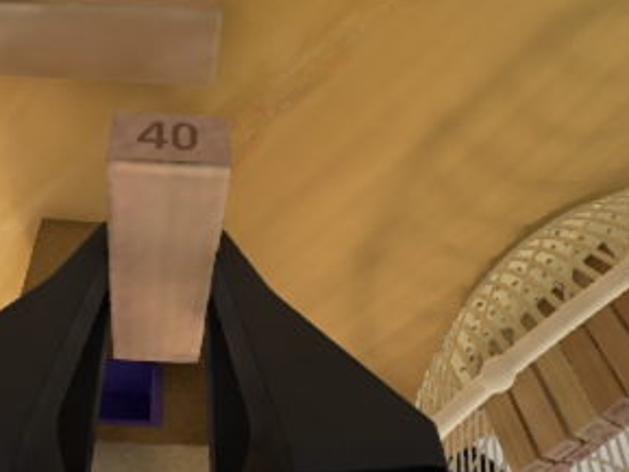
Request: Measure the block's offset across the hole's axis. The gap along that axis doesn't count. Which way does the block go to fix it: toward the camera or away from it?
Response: Toward the camera, 12 mm.

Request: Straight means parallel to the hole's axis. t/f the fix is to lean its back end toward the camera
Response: false

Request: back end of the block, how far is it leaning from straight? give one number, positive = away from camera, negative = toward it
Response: -8°

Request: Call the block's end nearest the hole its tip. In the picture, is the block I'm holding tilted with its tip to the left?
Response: No

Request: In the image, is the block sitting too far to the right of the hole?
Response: Yes
